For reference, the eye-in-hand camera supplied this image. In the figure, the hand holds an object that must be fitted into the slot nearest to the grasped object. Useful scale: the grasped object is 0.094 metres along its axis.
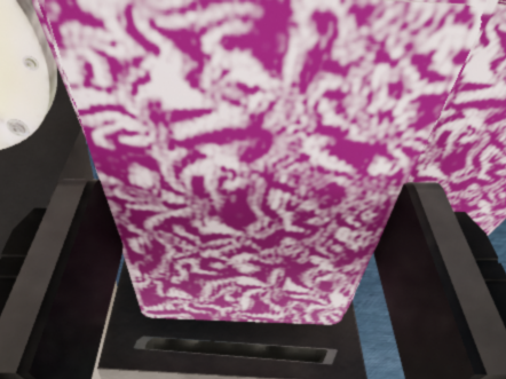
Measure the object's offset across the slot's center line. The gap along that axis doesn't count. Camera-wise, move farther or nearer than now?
Nearer

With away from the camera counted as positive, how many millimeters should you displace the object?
-2 mm

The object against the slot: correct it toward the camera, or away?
toward the camera

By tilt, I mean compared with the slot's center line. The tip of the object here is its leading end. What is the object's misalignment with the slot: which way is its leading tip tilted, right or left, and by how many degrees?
Right, 8.3 degrees

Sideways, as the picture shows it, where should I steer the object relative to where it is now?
Further right
